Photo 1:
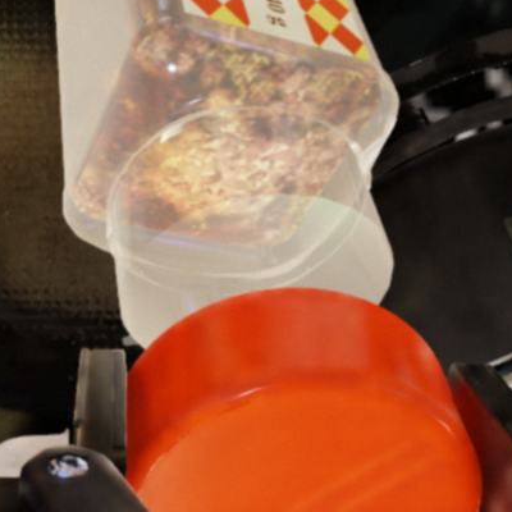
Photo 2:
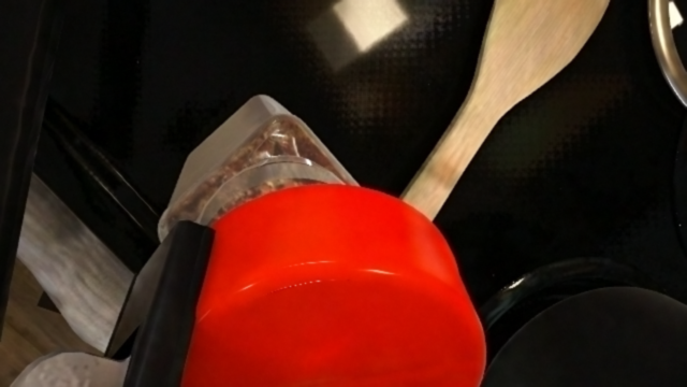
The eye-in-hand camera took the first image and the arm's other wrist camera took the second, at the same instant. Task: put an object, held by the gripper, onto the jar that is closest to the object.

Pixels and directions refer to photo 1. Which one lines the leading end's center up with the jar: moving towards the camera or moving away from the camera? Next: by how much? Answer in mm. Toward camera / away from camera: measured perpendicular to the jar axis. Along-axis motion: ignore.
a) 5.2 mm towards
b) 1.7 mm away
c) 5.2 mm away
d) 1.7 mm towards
a
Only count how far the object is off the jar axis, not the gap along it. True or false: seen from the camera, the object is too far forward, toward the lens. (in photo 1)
False
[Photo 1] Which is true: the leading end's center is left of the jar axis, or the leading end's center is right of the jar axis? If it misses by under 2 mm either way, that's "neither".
neither
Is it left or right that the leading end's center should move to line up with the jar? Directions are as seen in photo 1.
right
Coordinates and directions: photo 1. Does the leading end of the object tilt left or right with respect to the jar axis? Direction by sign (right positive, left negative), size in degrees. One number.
1
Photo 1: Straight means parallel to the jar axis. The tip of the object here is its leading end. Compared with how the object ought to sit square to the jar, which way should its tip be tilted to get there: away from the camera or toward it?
Toward it
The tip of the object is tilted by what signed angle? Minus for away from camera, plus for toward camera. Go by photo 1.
-19°
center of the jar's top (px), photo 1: (256, 292)
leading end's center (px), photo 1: (280, 427)
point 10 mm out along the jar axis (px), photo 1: (267, 335)
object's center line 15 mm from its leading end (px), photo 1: (293, 491)
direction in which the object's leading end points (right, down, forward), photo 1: [-0.03, -0.46, 0.89]
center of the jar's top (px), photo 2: (293, 275)
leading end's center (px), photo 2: (320, 300)
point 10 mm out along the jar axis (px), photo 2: (298, 292)
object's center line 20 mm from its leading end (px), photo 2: (330, 382)
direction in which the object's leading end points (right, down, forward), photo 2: [-0.12, -0.53, 0.84]
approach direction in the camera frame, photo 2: [-0.21, -0.23, 0.95]
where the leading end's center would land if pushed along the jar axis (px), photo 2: (303, 257)
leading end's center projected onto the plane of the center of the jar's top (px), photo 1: (253, 310)
